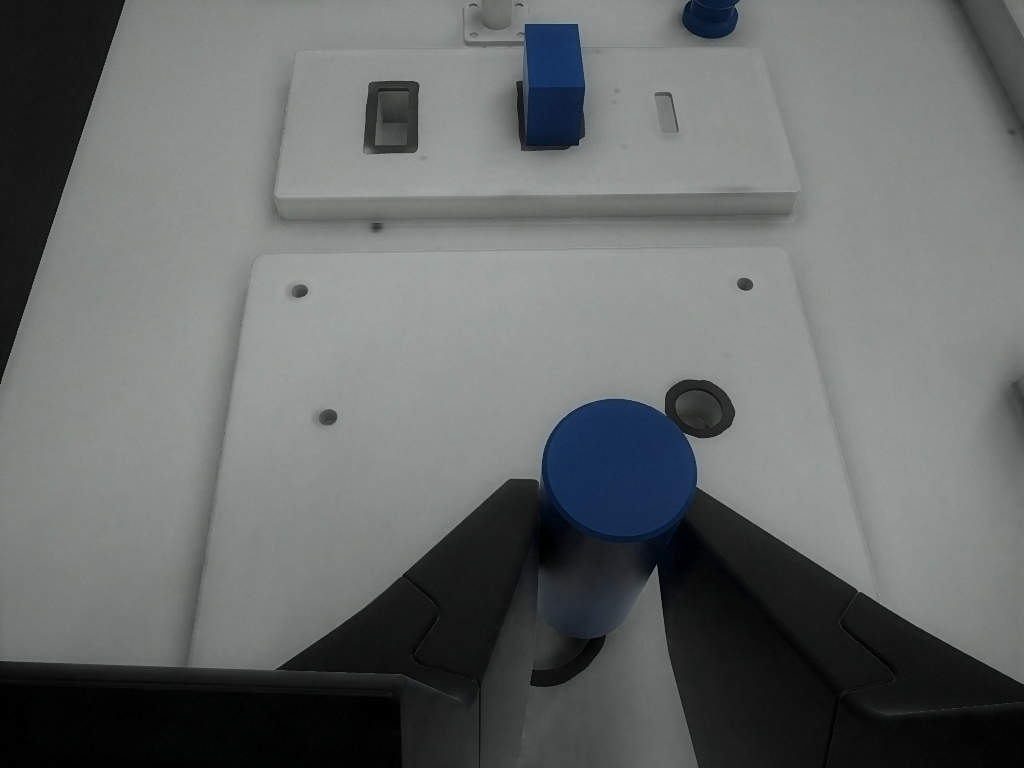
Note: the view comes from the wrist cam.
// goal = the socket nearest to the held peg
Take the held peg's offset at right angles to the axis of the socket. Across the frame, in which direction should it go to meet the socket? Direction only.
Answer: left
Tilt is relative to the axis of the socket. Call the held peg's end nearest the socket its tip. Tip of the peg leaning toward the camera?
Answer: No
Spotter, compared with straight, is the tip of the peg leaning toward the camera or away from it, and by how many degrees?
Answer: Away from the camera, 4.1°
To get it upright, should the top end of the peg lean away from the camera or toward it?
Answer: away
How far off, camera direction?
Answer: 3.9 mm too far from the camera.
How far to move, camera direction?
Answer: 3.9 mm toward the camera.
